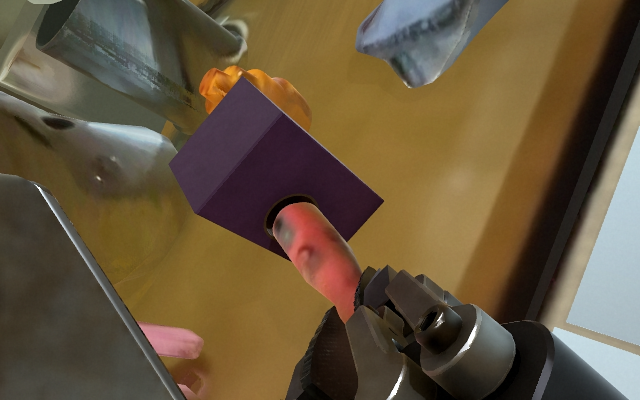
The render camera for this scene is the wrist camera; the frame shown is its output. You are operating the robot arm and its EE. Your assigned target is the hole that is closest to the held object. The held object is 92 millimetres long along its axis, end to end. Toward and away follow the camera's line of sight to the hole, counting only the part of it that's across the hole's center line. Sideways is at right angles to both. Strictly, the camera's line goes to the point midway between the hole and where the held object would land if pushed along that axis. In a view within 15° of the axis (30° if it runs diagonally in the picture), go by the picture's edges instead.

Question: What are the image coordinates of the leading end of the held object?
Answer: [292, 217]
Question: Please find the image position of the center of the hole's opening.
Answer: [292, 218]
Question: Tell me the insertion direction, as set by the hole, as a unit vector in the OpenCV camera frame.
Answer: [-0.49, -0.53, 0.69]
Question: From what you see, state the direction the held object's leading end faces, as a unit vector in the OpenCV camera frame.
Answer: [-0.48, -0.55, 0.69]
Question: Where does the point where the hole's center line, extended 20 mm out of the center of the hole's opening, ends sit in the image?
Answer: [313, 244]
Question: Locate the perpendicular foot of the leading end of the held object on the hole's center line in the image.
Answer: [295, 222]
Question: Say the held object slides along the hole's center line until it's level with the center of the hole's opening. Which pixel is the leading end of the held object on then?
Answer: [289, 213]
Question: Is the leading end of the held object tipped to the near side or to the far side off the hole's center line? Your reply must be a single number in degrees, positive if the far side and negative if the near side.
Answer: -0.5
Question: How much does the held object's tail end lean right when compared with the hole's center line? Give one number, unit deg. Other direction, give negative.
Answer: -1.1
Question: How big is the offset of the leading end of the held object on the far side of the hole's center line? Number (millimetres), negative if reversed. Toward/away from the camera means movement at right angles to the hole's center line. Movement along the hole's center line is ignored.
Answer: -4
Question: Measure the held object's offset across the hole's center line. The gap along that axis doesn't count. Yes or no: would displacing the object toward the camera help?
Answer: No
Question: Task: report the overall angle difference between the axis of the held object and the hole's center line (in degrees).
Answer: 1.2°
